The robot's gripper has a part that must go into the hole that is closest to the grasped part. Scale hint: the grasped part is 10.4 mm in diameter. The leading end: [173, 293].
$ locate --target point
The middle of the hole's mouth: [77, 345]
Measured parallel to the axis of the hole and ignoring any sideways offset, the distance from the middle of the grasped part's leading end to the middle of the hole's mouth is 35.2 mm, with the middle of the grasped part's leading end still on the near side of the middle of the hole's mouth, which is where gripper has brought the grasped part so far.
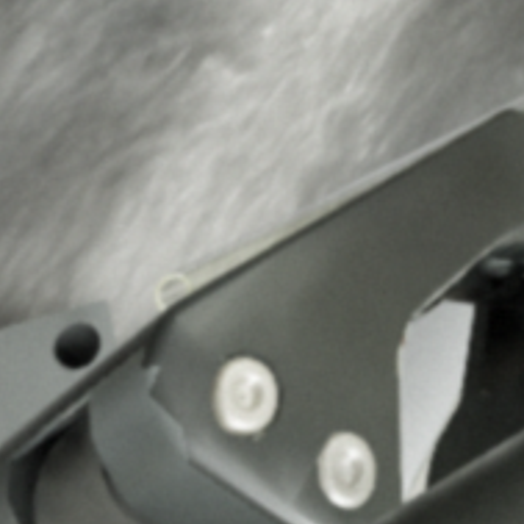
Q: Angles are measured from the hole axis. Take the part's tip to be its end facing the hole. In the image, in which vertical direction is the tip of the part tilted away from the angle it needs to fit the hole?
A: Up

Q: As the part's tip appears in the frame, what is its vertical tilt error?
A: Tip tilted up

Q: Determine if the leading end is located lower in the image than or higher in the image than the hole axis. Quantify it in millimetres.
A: Higher, 3.9 mm
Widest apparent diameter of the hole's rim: 49 px
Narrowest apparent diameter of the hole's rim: 43 px
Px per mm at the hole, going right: 3.7
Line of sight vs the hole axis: 27°
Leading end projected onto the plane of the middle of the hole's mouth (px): [115, 343]
